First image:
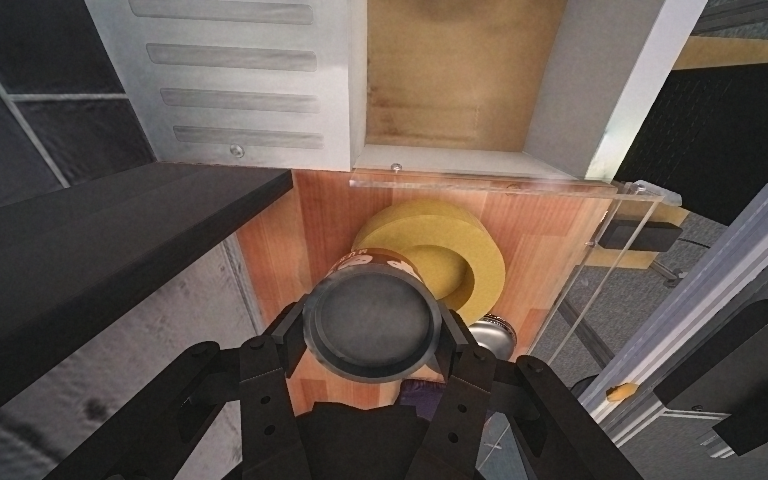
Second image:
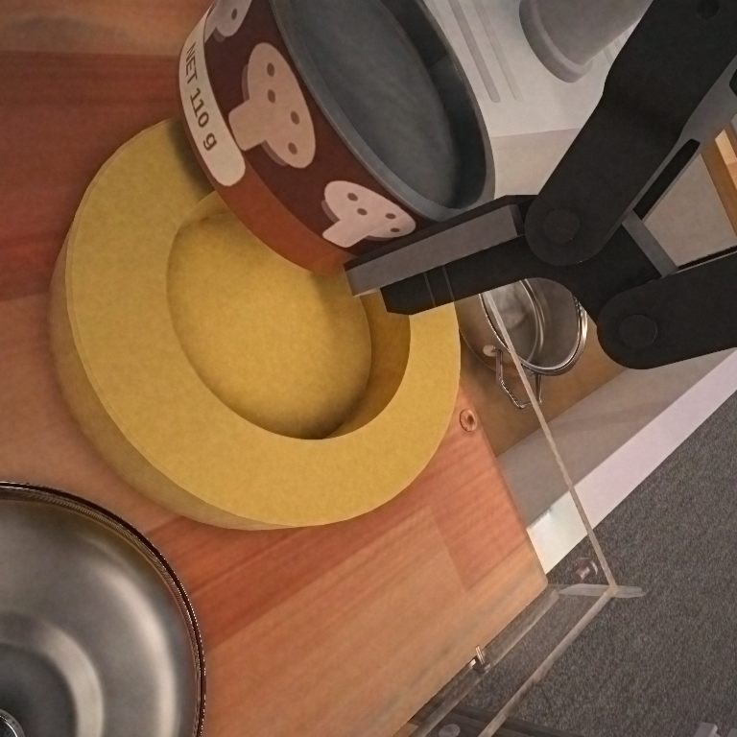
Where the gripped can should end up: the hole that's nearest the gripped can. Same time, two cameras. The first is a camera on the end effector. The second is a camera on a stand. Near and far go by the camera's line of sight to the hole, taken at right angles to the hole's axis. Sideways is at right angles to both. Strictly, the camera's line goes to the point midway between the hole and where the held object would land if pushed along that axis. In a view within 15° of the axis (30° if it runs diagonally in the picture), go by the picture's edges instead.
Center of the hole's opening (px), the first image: (423, 287)
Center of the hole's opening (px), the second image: (303, 304)
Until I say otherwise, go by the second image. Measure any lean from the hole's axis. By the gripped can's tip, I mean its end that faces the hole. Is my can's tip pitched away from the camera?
No.
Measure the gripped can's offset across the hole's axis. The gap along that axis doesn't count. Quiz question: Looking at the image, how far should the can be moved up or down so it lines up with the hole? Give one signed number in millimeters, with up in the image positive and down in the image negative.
-26.7 mm
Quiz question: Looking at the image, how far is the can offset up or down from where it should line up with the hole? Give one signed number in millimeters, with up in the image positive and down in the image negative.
+26.7 mm
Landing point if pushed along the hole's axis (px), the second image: (267, 184)
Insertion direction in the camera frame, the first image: [0.04, -0.52, 0.86]
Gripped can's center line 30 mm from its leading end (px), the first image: (371, 328)
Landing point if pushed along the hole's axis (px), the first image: (376, 279)
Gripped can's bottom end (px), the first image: (374, 295)
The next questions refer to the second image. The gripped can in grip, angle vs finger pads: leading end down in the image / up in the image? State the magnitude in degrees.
Down, 0.7 deg
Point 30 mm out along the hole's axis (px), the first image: (428, 323)
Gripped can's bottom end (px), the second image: (297, 151)
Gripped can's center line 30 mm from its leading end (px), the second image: (398, 70)
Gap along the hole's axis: 15.2 mm
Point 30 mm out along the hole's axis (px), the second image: (376, 254)
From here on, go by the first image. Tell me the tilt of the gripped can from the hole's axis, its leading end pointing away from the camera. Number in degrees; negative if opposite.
13.7
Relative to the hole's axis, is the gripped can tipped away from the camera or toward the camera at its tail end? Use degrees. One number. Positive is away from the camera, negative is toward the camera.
-13.7
